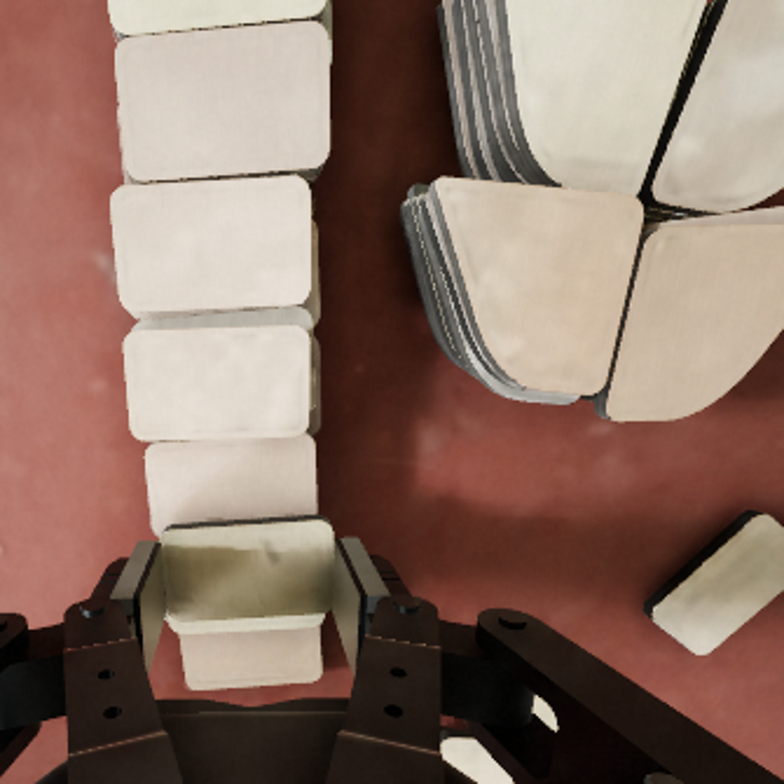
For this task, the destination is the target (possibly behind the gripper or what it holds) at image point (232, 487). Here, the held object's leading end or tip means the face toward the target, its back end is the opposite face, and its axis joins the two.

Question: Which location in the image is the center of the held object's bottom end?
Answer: (248, 565)
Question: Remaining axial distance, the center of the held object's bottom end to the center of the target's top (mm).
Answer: 5.3 mm
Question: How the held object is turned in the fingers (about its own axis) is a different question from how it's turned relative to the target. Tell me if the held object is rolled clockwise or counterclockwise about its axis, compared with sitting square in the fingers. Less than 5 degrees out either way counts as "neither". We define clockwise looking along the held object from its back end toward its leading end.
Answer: neither
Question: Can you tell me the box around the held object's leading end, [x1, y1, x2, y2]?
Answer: [159, 513, 332, 614]
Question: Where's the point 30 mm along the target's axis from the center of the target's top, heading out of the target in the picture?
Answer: (230, 523)
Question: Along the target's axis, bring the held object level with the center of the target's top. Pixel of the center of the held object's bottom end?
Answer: (247, 558)
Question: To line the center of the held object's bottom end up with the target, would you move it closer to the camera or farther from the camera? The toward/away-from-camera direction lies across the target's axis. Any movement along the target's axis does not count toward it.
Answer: Closer
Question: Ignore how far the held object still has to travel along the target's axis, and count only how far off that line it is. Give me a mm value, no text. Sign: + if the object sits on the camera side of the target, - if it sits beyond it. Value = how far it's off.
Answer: -21.8
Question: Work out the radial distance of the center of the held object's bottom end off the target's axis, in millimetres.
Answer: 22.3
